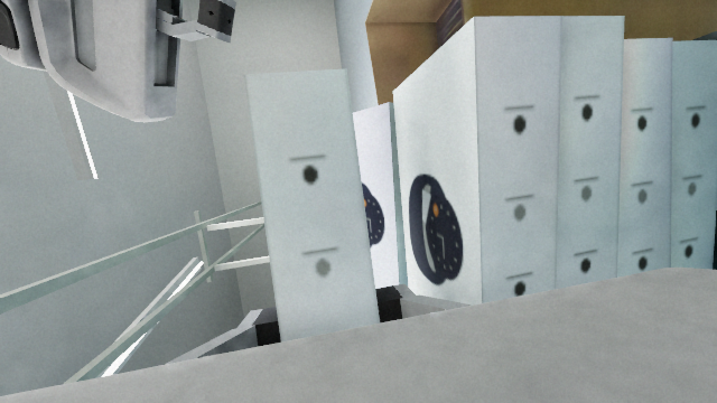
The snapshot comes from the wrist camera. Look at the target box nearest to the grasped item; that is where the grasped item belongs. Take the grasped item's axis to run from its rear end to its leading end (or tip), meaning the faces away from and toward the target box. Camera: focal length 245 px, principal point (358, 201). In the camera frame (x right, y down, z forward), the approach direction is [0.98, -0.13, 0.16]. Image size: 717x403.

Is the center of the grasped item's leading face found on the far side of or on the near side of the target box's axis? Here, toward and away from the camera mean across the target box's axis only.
far side
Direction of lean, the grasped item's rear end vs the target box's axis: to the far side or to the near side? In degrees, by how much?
far side, 1 degree
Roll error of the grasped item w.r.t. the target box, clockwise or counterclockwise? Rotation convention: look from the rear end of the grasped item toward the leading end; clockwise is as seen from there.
counterclockwise
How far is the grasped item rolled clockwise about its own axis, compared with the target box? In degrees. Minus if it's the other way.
-8
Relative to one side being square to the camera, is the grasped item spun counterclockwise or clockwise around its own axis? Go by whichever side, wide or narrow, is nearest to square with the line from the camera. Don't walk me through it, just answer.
clockwise
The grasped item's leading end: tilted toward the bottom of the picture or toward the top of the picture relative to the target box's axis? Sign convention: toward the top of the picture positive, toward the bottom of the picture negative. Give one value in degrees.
0
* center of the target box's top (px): (429, 229)
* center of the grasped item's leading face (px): (359, 268)
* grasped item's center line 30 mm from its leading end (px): (300, 278)
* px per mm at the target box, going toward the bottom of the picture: 1.9
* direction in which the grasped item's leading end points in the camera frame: [0.98, -0.13, 0.14]
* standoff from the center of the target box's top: 39.2 mm
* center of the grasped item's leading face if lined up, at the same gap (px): (356, 241)
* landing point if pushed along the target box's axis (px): (431, 255)
